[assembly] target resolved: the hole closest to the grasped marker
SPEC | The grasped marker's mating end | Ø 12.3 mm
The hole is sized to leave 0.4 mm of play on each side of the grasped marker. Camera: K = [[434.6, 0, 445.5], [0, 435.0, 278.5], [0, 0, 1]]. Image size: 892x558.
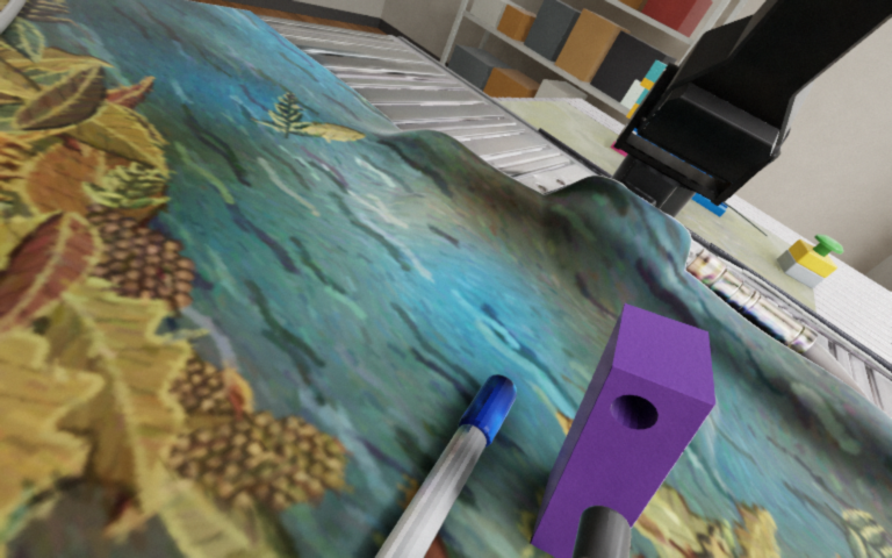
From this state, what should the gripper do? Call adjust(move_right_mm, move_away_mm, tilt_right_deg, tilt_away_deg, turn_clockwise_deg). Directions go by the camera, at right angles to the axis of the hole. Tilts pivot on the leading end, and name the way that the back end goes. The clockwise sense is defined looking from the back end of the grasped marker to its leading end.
adjust(3.3, -7.2, 0, 1, 0)
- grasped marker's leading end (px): (606, 518)
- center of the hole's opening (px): (633, 412)
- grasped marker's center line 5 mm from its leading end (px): (603, 536)
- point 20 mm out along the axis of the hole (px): (627, 464)
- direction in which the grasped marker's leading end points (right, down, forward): [0.42, -0.42, 0.80]
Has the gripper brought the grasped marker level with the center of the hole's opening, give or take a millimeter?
no
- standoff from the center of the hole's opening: 32.5 mm
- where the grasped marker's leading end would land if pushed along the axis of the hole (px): (619, 427)
